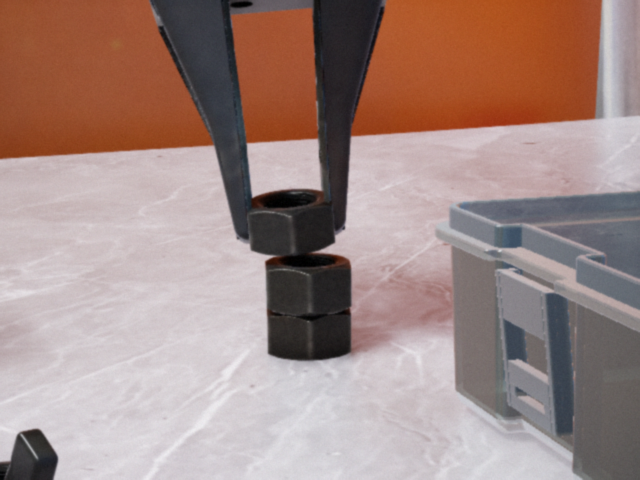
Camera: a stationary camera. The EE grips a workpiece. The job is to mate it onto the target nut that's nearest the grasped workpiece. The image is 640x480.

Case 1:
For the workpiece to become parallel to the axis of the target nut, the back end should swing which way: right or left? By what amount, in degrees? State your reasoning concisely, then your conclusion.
Leading end at (292, 244)
10 mm back along its center line: (289, 209)
If it were straight, that would be at (291, 208)
The difference has a component of 2.6 px left
At about 3.6 px/mm, that's 2.6 / 3.6 = 0.7 mm
Its back end leans asin(0.7 / 10) = 4° that way, so its leading end points right
Final answer: right, 4 deg
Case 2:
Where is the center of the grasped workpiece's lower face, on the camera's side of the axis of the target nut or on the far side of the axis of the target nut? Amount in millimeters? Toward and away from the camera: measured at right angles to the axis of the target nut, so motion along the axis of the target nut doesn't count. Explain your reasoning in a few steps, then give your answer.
Leading end at (292, 244), target nut at (307, 260)
Gap along the axis ≈ 4.1 mm
Pushed straight on, it lands at (292, 258)
Its miss has a component of 2.4 px away from the camera
Scale that way ≈ 0.72 px/mm
Offset = 2.4 / 0.72 = 3.3 mm
Final answer: far side, 3.3 mm
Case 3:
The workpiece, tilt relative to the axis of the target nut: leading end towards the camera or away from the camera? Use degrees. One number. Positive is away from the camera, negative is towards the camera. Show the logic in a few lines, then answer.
Leading end at (292, 244)
10 mm back along its center line: (289, 209)
If it were straight, that would be at (291, 208)
The difference has a component of 0.6 px towards the camera
At about 0.61 px/mm, that's 0.6 / 0.61 = 1.0 mm
Its back end leans asin(1.0 / 10) = 6° that way, so its leading end points away from the camera
Final answer: 6
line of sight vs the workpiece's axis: 74 deg
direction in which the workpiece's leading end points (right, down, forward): [0.08, 0.96, 0.28]
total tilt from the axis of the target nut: 7 deg
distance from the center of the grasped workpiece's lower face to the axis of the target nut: 5.4 mm
